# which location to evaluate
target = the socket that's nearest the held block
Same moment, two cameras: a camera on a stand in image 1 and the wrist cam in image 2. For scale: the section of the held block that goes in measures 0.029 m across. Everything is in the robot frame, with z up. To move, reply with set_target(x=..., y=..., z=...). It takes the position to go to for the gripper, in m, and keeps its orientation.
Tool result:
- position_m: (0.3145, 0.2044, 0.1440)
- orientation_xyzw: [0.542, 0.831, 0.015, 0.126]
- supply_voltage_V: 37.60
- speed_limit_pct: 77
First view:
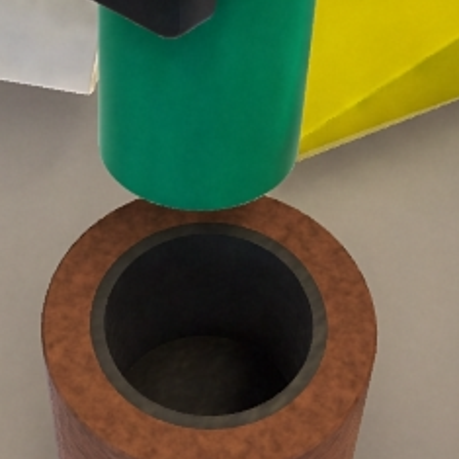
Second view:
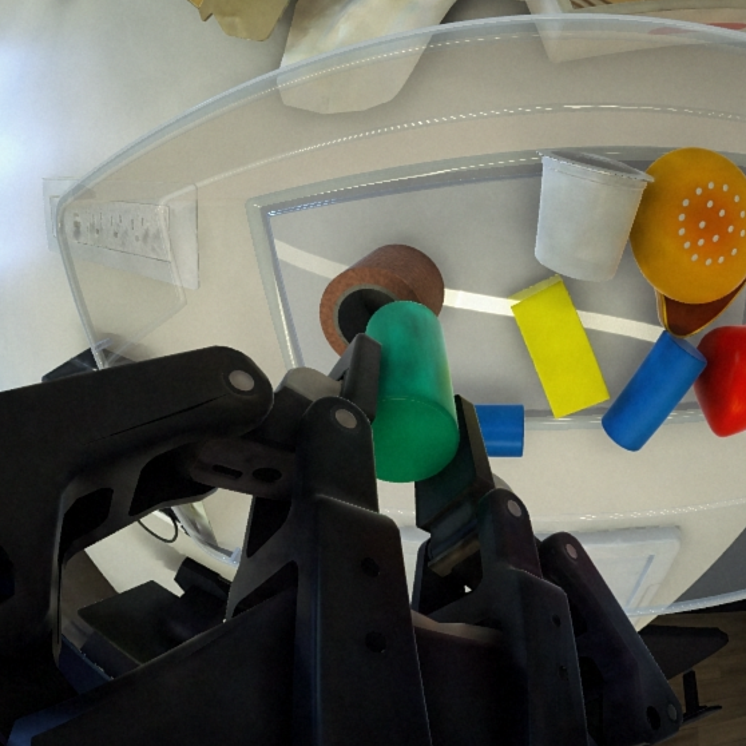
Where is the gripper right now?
(0.3145, 0.2044, 0.1440)

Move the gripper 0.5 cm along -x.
set_target(x=0.3095, y=0.2044, z=0.1440)
